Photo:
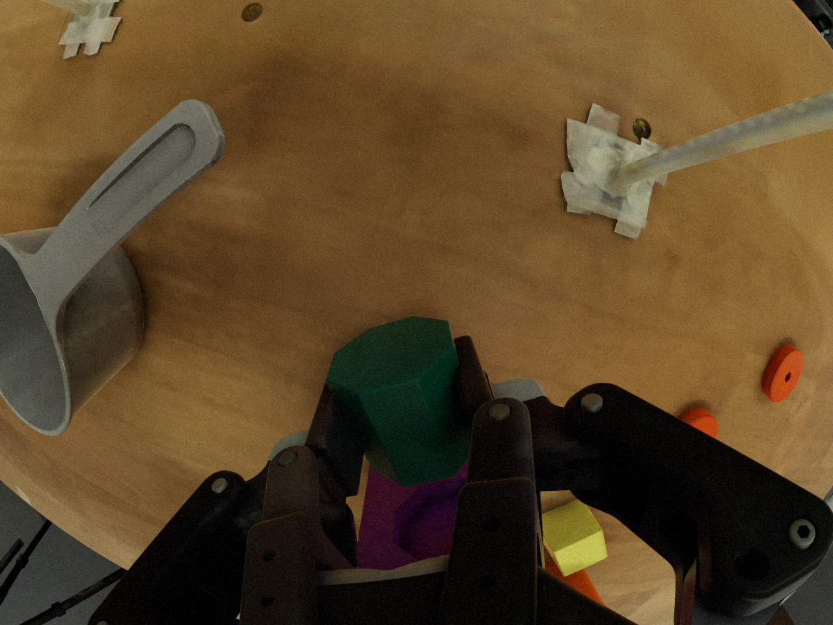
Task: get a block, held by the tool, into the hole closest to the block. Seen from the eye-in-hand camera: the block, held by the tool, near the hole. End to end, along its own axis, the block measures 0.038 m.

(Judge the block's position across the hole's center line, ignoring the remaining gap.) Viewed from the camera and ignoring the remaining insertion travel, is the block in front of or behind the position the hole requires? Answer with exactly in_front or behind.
behind
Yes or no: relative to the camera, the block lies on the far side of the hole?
Yes
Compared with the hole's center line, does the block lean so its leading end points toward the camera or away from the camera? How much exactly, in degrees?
away, 4 deg
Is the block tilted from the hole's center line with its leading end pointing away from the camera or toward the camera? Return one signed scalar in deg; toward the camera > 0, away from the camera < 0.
-4
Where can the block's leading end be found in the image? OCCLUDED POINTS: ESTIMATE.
(425, 441)
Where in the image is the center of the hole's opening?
(443, 516)
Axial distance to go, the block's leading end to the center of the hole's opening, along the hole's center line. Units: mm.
29.3 mm
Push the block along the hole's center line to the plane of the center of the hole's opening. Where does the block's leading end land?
(448, 496)
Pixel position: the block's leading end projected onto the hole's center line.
(418, 462)
